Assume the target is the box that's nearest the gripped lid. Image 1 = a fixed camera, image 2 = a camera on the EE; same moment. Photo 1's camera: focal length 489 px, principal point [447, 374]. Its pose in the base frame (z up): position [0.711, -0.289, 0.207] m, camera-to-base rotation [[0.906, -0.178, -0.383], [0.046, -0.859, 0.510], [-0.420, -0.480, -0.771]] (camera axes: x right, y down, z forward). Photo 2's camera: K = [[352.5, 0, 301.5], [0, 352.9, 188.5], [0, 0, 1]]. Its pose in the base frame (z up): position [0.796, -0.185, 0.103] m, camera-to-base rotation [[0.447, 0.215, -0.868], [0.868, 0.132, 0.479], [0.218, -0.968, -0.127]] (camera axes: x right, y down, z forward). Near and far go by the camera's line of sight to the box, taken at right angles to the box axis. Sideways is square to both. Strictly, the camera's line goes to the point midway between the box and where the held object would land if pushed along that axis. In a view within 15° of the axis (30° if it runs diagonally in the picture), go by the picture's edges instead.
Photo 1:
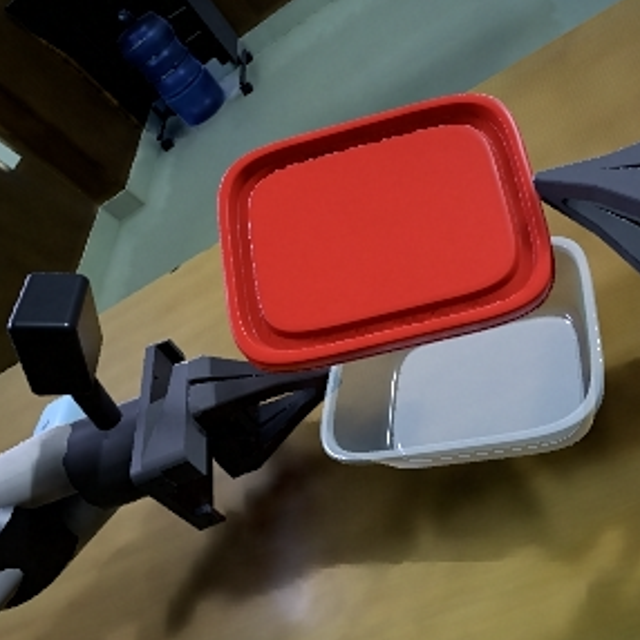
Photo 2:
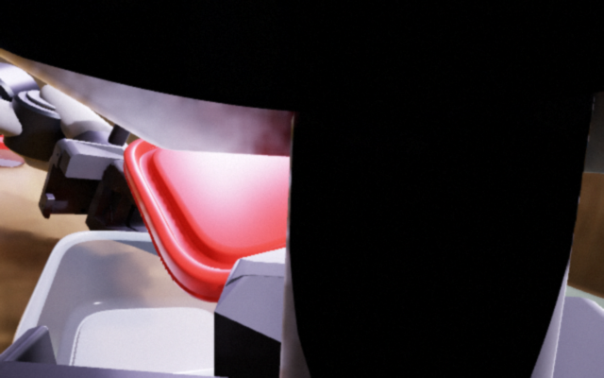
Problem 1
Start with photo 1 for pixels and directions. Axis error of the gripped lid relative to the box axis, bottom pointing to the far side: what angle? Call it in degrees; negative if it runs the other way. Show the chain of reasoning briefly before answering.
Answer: If it were straight, the gripped lid would be seen about 57° from end-on
It's seen about 33° from end-on
Its back end leans 57 - 33 = 24° to the near side, so its bottom points to the far side
Answer: 24
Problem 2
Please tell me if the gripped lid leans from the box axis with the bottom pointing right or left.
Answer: left
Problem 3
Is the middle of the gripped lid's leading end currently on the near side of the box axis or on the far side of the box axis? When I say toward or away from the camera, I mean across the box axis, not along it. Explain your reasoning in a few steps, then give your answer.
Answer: Photo 1: bottom at [377, 233], box at [447, 344]
Photo 2: bottom at [249, 184], box at [176, 279]
Let g be the gap along the axis, d the offset away from photo 1's camera, and s the offset to the right in photo 1
s ≈ 6.6 mm
In photo 1 it looks 62.6 mm out along the axis: 0.67 g + 0.74 d - 0.01 s = 62.6
In photo 2 it looks 30.5 mm across the axis (right is positive): 0.72 d + 0.7 s = 30.5
Solving: g = 53.8 mm, d = 35.9 mm
Answer: far side
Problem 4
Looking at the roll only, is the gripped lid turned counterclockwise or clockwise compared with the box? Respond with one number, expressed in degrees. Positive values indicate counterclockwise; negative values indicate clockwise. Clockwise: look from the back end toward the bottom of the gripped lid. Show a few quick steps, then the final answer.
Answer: Across its bottom, its midline runs from [225, 271] to [537, 192]
Matched to the box, that would run from [224, 249] to [542, 216]
So it's rolled about 9° counterclockwise
Answer: 9
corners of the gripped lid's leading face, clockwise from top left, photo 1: [215, 168], [508, 89], [571, 310], [236, 388]
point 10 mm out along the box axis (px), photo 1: [438, 334]
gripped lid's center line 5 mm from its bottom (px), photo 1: [374, 228]
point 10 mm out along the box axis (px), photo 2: [179, 261]
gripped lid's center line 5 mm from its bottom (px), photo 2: [249, 176]
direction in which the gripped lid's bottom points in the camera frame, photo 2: [-0.06, 0.85, 0.52]
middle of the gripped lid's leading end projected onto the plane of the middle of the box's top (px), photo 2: [231, 270]
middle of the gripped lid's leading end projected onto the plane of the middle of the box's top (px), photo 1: [427, 299]
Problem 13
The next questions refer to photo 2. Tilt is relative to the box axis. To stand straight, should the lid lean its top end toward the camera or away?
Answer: away
